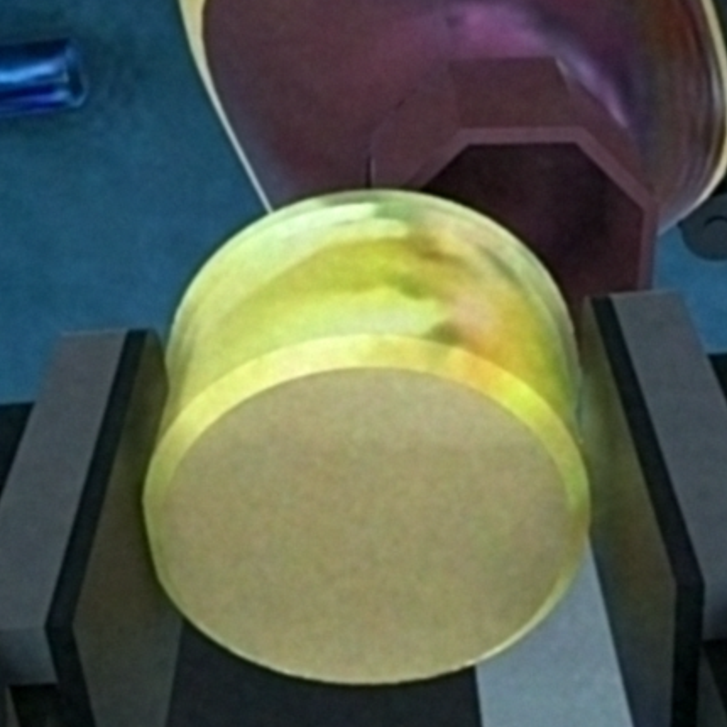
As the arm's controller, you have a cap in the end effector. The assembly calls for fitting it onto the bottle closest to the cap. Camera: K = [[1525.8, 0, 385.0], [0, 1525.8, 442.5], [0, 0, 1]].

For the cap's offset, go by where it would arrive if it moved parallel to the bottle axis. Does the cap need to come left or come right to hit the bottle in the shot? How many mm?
Right, 13.8 mm
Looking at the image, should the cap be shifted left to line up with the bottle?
No
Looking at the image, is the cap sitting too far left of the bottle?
Yes
